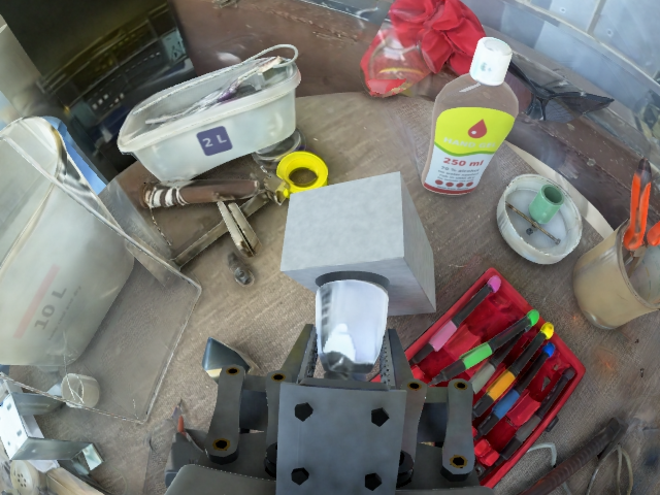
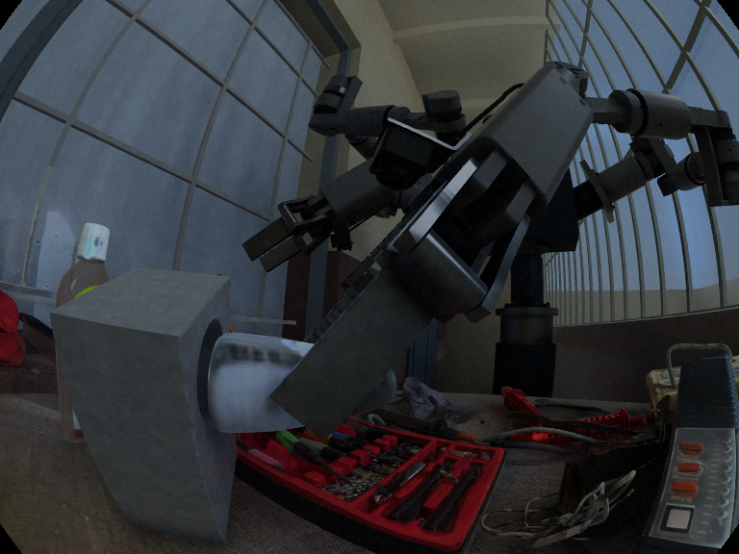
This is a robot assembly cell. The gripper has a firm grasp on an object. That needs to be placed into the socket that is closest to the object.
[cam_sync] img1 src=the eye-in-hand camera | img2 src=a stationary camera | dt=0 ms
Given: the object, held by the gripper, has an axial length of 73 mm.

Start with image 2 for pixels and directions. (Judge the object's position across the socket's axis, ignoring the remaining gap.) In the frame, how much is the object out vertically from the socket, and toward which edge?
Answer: 4.3 mm, toward the bottom edge
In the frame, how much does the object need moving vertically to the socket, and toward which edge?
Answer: 4.3 mm, toward the top edge
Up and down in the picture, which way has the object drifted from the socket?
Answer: Down
